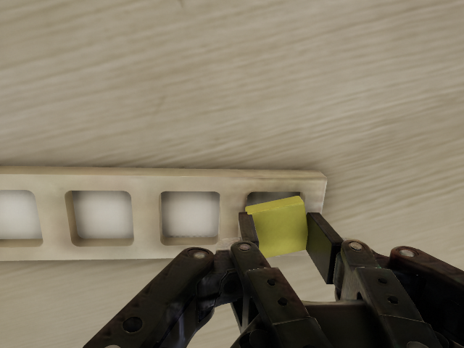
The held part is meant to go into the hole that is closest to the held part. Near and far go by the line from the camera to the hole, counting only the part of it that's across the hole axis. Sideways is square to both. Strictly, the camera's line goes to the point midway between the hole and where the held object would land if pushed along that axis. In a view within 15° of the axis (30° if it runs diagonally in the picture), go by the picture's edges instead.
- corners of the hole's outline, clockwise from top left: [247, 191], [306, 191], [298, 244], [243, 244]
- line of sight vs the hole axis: 31 degrees

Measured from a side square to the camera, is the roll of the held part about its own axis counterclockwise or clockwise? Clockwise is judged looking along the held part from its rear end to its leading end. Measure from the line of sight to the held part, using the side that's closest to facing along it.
clockwise

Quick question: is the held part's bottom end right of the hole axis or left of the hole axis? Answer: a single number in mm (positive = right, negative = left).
-0.3
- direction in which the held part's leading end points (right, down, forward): [-0.06, -0.30, 0.95]

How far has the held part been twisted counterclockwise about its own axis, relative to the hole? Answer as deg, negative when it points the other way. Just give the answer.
14

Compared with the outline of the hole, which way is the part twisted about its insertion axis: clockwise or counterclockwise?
It's twisted counterclockwise.
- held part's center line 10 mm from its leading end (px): [279, 231]
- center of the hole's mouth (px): [274, 218]
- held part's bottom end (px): [275, 223]

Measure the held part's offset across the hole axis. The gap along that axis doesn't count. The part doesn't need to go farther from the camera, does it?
Yes, it does.

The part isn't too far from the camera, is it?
No, it isn't.
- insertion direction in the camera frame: [-0.10, -0.34, 0.94]
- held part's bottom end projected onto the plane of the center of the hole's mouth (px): [272, 217]

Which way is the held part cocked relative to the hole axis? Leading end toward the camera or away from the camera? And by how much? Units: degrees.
away, 3 degrees
